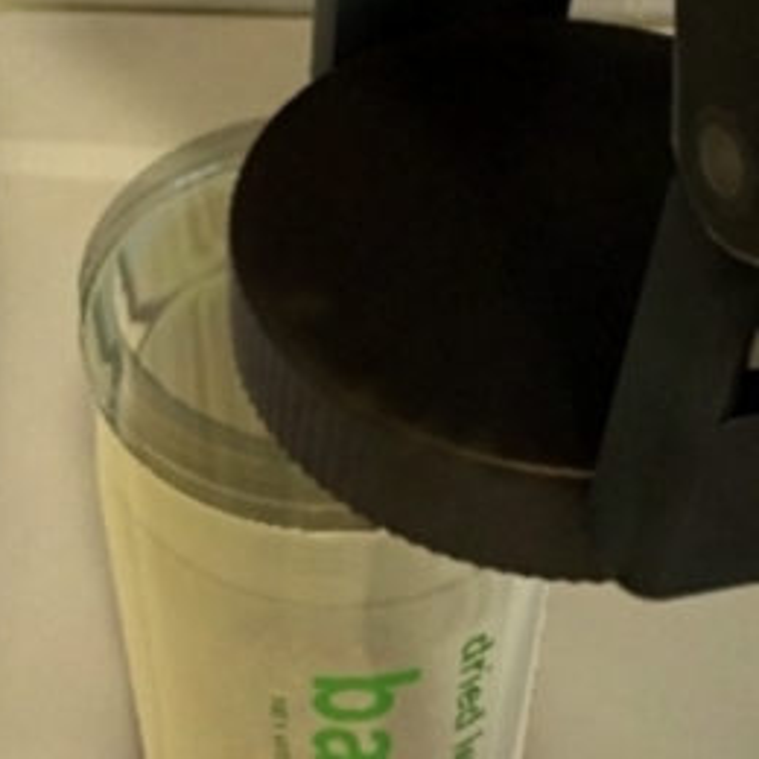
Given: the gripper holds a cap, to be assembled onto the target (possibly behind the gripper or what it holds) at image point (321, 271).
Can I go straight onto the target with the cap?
Not yet. Move the cap 18.5 mm left and 8.1 mm away from the camera. Then push it straight on.
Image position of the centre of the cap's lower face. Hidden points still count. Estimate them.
(539, 322)
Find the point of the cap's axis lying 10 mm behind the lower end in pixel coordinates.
(552, 241)
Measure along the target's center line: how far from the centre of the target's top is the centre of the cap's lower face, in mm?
4.5 mm
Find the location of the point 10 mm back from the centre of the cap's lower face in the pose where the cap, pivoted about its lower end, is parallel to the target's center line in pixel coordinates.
(550, 242)
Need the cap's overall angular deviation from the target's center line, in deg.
1
